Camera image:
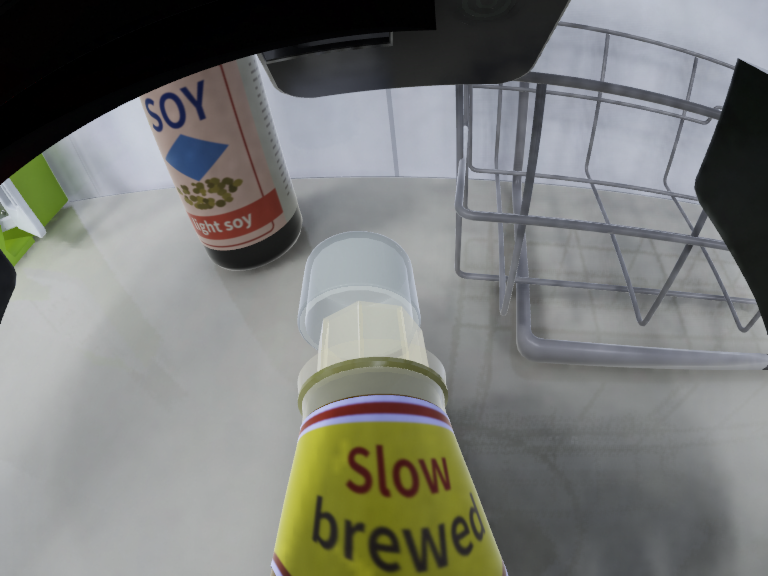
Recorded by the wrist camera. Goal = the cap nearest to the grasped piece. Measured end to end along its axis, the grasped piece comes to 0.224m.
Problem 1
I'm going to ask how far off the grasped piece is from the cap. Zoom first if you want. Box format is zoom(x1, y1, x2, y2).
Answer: zoom(200, 146, 630, 576)
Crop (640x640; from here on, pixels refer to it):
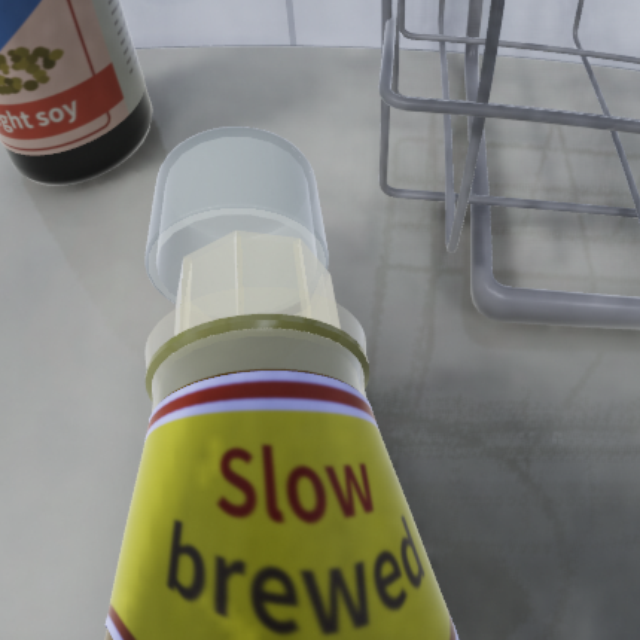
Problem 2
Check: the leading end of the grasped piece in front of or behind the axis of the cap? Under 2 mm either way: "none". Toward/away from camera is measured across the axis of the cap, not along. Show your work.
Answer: Leading end at (252, 286), cap at (236, 269)
Gap along the axis ≈ 3.6 mm
Pushed straight in, it lands at (251, 269)
Its miss has a component of 0.1 px away from the viewer
Scale that way ≈ 3.53 px/mm
Offset = 0.1 / 3.53 = 0.0 mm
Answer: none
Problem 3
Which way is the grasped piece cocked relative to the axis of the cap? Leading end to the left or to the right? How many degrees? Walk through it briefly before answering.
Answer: Leading end at (252, 286)
50 mm back along its center line: (273, 590)
If it were straight, that would be at (265, 595)
The difference has a component of 7.6 px to the right
At about 8.11 px/mm, that's 7.6 / 8.11 = 0.9 mm
Its back end leans asin(0.9 / 50) = 1° that way, so its leading end points to the left
Answer: 1 degree left
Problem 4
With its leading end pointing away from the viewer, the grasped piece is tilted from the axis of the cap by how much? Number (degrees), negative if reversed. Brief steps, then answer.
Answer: If it were straight, the grasped piece would be seen about 54° from end-on
It's seen about 48° from end-on
Its back end leans 54 - 48 = 6° toward the viewer, so its leading end points away from the viewer
Answer: 6
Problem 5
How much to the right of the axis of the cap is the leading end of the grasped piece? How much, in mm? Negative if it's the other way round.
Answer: 2.6
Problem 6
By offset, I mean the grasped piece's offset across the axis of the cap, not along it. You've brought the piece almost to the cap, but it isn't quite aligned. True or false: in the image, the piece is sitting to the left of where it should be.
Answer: False
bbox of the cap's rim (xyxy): [157, 214, 316, 313]
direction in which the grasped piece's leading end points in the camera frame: [-0.07, -0.65, 0.75]
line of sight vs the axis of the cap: 52 degrees
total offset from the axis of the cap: 2.6 mm
